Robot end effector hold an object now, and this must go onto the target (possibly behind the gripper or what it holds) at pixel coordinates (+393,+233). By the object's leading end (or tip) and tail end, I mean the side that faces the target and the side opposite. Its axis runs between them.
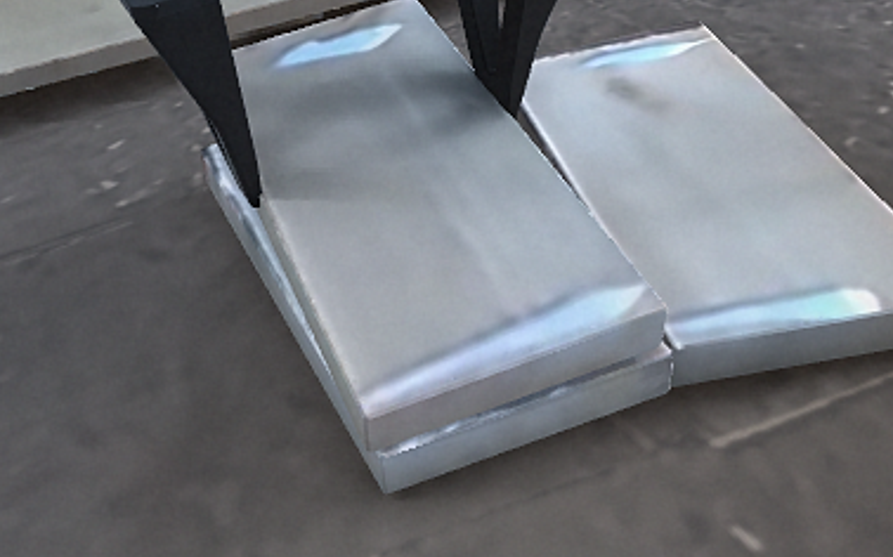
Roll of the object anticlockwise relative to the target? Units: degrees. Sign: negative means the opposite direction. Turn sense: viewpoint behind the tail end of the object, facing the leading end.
-3.2

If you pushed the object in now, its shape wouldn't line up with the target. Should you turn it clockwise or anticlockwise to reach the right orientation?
Turn it anticlockwise.

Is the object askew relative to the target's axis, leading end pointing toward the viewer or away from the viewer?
Away

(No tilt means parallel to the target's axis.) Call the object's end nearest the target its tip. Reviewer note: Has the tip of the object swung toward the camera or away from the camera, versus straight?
The tip has swung 6.7° away from the camera.

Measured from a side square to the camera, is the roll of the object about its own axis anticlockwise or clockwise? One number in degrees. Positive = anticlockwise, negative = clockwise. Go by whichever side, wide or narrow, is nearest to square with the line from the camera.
20.2

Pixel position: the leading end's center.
[395, 202]

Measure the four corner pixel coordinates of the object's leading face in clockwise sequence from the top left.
[198, 93], [414, 29], [666, 352], [368, 455]

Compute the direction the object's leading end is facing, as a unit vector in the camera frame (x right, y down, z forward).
[0.13, 0.71, 0.69]

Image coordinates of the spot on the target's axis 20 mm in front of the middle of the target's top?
[388, 178]

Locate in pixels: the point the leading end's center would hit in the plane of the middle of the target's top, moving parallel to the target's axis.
[398, 235]
